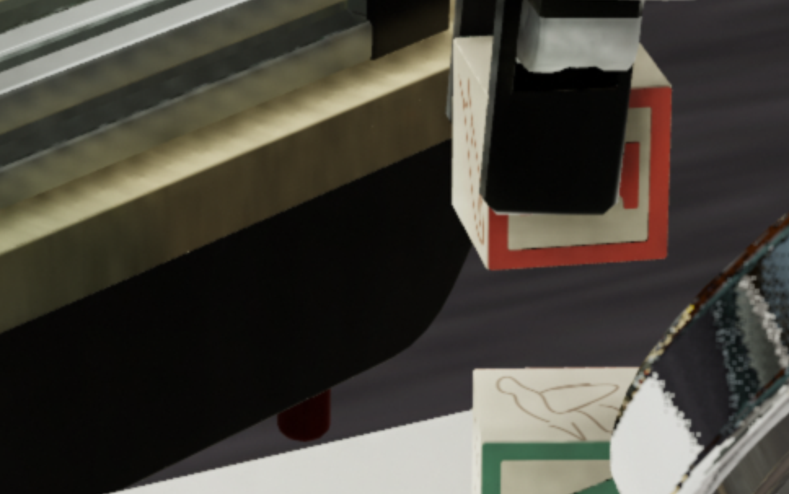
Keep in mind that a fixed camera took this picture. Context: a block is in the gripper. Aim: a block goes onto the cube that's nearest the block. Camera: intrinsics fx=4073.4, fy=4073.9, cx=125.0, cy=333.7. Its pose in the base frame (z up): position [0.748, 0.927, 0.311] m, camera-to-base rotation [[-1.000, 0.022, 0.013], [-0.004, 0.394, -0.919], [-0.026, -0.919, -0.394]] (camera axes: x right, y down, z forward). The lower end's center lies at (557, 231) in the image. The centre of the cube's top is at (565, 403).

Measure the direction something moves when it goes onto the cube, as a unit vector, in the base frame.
[0.00, 0.00, -1.00]

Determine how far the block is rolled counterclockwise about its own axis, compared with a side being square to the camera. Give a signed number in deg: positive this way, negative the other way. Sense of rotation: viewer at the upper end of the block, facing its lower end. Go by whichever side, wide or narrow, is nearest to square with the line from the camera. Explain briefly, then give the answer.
Across its lower end, its midline runs from (468, 237) to (646, 226)
Square to the camera, that would run from (467, 230) to (648, 233)
So it's rolled about 13° counterclockwise
So: 13

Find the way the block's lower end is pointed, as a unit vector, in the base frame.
[0.00, 0.01, -1.00]

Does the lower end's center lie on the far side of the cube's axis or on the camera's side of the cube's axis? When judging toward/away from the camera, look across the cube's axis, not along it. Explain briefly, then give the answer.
Lower end at (557, 231), cube at (565, 403)
Gap along the axis ≈ 31.4 mm
Pushed straight on, it lands at (554, 406)
Its miss has a component of 3.4 px towards the camera
Scale that way ≈ 2.46 px/mm
Offset = 3.4 / 2.46 = 1.4 mm
So: camera's side

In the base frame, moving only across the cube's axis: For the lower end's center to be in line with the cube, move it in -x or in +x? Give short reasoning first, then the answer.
Move right ≈ 1.8 mm, along [-0.99, 0.10, 0.00]
Move away from the camera ≈ 1.4 mm, along [-0.10, -0.99, 0.00]
x: 1.8 × -0.99 + 1.4 × -0.1 = -1.9 mm
So: -x

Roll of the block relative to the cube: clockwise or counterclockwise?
counterclockwise

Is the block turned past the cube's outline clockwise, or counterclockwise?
counterclockwise

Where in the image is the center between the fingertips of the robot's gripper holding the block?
(528, 171)

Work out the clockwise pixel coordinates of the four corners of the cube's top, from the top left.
(471, 367), (647, 365), (662, 441), (479, 442)

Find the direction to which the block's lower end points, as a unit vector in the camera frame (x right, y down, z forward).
[0.02, 0.92, 0.38]
